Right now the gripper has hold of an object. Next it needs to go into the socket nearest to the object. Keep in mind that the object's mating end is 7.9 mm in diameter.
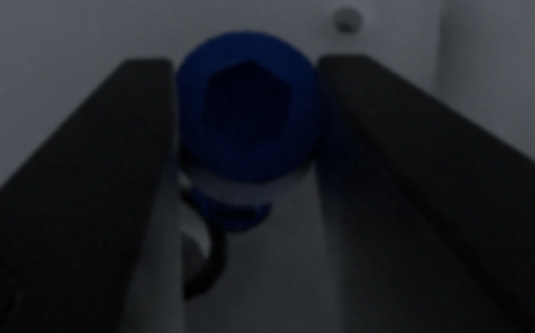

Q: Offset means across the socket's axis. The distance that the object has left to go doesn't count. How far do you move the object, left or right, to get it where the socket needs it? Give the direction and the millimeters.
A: 6.5 mm left
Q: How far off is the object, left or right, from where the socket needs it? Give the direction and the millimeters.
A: 6.5 mm right
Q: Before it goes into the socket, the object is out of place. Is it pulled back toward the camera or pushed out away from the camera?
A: Pushed out
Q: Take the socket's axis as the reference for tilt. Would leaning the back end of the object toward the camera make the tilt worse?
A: Yes
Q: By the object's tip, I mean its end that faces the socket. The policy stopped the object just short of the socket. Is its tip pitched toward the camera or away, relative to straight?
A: Its tip is pitched away from the camera.
